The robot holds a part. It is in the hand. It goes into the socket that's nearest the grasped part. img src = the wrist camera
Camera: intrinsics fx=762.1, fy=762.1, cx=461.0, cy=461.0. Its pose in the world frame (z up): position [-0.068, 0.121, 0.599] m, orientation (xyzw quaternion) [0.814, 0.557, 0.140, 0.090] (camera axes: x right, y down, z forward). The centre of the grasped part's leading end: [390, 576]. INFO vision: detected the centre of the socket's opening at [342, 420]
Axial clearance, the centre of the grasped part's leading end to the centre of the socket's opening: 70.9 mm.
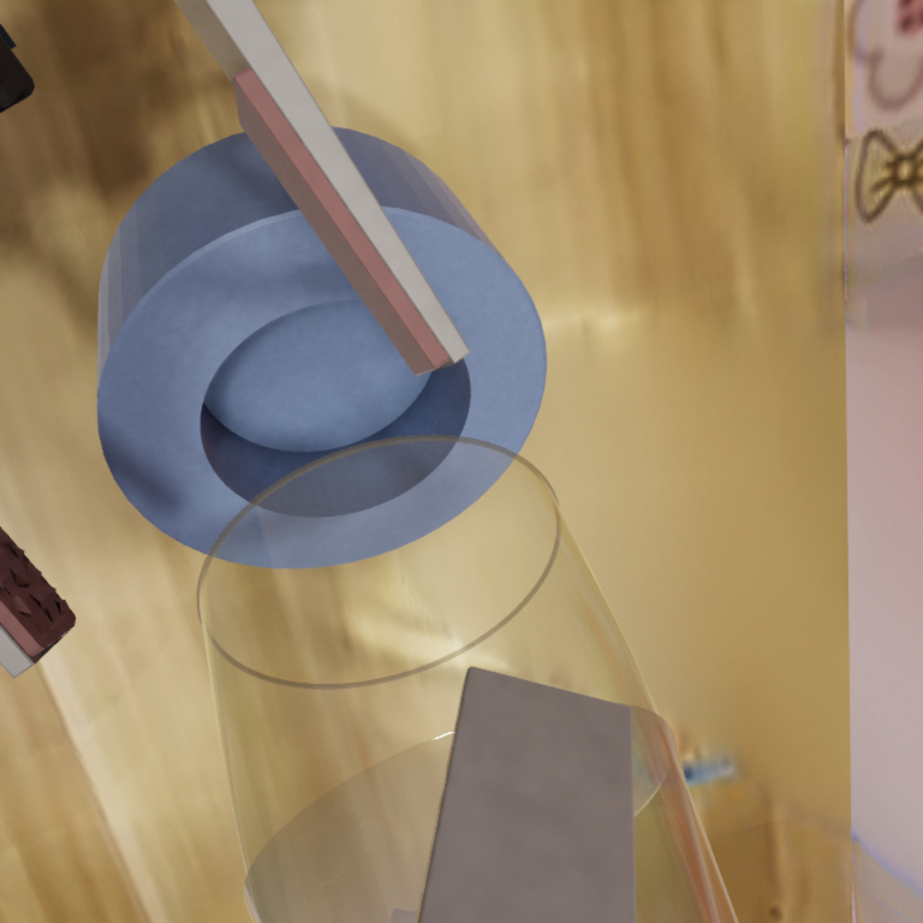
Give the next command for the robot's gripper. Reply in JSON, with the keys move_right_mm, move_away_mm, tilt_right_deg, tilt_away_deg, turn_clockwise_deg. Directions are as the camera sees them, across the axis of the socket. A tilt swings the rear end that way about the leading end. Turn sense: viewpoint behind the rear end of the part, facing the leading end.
{"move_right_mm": 1.4, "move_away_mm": 17.2, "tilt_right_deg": 1, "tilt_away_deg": 0, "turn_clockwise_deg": 0}
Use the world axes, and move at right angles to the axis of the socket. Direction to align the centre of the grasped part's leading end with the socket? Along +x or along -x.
+x
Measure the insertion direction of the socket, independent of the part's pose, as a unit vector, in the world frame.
[-0.46, -0.06, -0.89]
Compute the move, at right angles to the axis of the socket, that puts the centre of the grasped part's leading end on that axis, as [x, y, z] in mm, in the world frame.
[15.4, -0.6, -7.9]
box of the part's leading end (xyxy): [195, 433, 560, 686]
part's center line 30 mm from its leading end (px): [433, 707]
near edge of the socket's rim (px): [304, 307]
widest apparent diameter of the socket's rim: 276 px
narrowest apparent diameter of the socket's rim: 210 px
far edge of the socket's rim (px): [372, 507]
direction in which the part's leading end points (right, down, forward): [-0.31, -0.65, 0.69]
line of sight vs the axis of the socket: 40°
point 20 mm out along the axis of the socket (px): [359, 466]
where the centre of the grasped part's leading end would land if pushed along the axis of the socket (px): [321, 374]
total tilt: 1°
